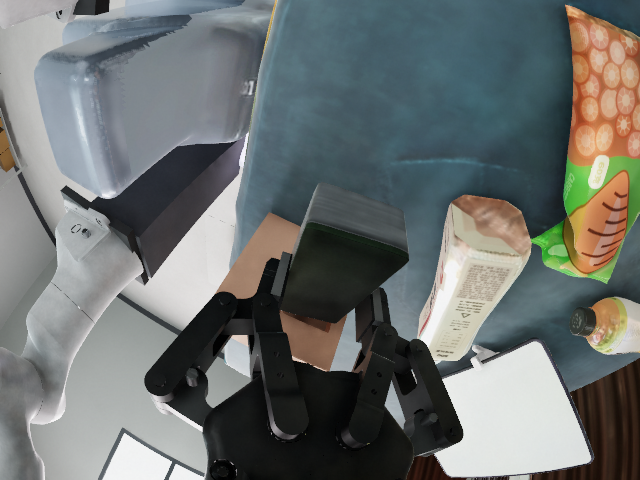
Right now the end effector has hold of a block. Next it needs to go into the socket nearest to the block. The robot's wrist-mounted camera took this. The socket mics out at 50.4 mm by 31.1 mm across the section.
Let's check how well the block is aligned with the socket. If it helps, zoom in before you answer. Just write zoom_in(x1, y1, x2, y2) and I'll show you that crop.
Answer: zoom_in(160, 120, 400, 360)
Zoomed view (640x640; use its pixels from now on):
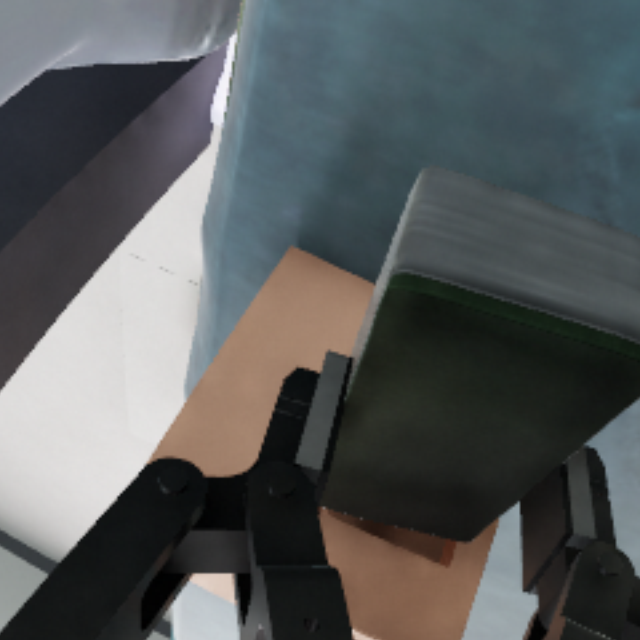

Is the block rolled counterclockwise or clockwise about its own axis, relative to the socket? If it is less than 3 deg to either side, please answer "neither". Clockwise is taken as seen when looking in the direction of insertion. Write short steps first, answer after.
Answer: Across its leading end, its midline runs from (320, 458) to (473, 501)
Matched to the socket, that would run from (324, 446) to (469, 513)
So it's rolled about 10° counterclockwise
=> counterclockwise

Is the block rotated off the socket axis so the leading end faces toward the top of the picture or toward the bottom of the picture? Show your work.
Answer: Leading end at (397, 481)
50 mm back along its center line: (445, 410)
If it were straight, that would be at (458, 391)
The difference has a component of 20.6 px toward the bottom of the picture
At about 3.57 px/mm, that's 20.6 / 3.57 = 5.8 mm
Its tail end leans asin(5.8 / 50) = 7° that way, so its leading end points toward the top of the picture
=> up

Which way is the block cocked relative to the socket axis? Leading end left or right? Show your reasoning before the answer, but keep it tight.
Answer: Leading end at (397, 481)
50 mm back along its center line: (445, 410)
If it were straight, that would be at (458, 391)
The difference has a component of 13.2 px left
At about 4.05 px/mm, that's 13.2 / 4.05 = 3.3 mm
Its tail end leans asin(3.3 / 50) = 4° that way, so its leading end points right
=> right

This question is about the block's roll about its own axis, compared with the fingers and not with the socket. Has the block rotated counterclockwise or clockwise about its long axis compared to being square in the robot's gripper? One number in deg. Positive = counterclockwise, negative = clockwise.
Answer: -1

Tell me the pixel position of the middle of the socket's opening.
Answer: (387, 491)

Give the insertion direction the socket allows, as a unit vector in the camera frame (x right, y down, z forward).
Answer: [-0.32, 0.59, 0.74]

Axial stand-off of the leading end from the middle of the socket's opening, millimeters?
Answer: 7.6 mm

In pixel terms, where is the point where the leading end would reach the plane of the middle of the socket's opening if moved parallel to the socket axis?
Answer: (390, 491)
